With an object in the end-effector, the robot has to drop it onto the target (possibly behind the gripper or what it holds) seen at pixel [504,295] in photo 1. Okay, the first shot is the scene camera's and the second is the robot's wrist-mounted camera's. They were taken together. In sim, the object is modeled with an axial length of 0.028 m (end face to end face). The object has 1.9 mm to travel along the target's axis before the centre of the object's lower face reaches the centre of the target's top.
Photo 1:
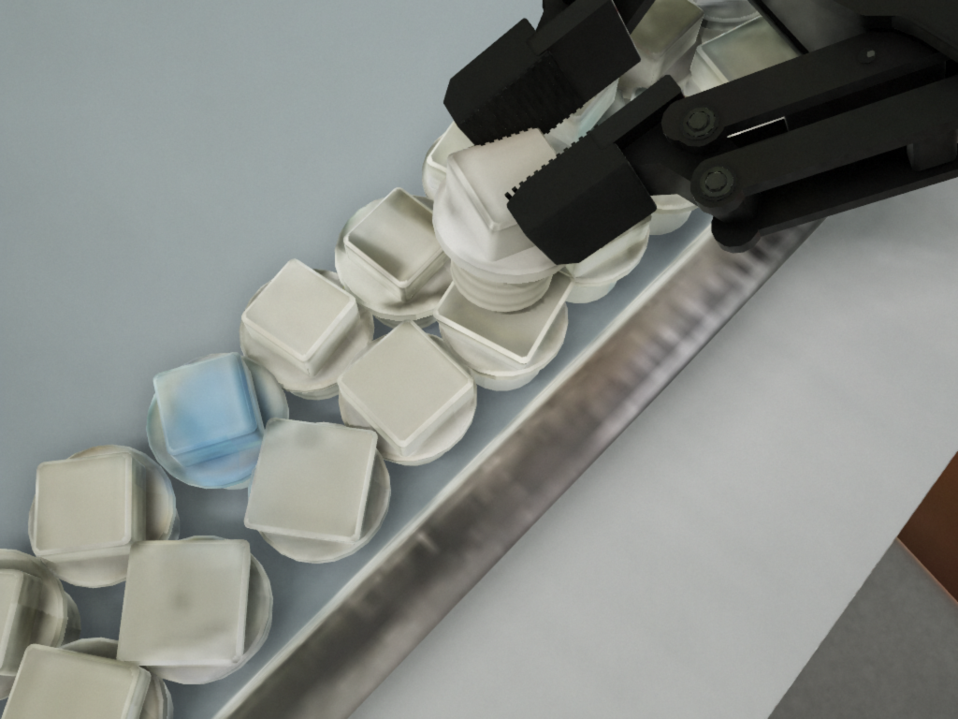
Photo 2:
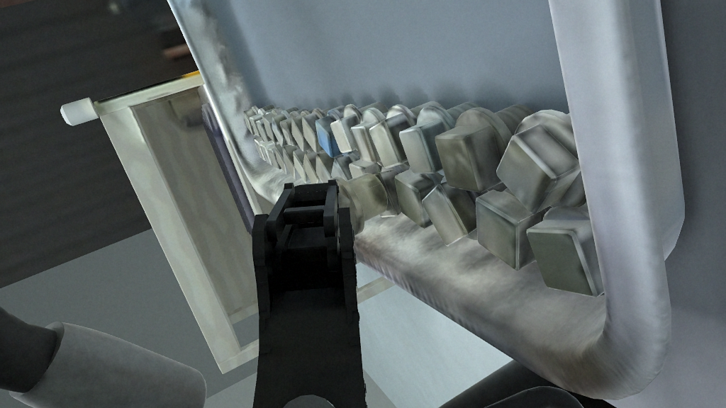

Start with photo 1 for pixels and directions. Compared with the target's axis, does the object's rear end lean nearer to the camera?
No

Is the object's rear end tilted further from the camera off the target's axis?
Yes

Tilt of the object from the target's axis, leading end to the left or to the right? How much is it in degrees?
Left, 3.5 degrees

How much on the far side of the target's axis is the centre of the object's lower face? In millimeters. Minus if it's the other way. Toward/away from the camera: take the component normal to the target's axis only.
4.1
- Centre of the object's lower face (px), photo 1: (501, 271)
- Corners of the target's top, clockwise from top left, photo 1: (483, 230), (578, 276), (526, 364), (429, 314)
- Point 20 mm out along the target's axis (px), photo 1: (507, 243)
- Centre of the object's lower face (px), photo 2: (375, 192)
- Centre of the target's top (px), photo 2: (379, 196)
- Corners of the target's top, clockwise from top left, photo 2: (363, 177), (378, 172), (396, 216), (379, 218)
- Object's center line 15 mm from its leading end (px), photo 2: (348, 204)
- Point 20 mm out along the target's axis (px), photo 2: (340, 213)
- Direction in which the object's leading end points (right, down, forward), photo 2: [0.82, -0.37, 0.44]
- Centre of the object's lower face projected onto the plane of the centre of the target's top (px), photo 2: (379, 190)
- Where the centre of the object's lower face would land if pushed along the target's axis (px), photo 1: (500, 276)
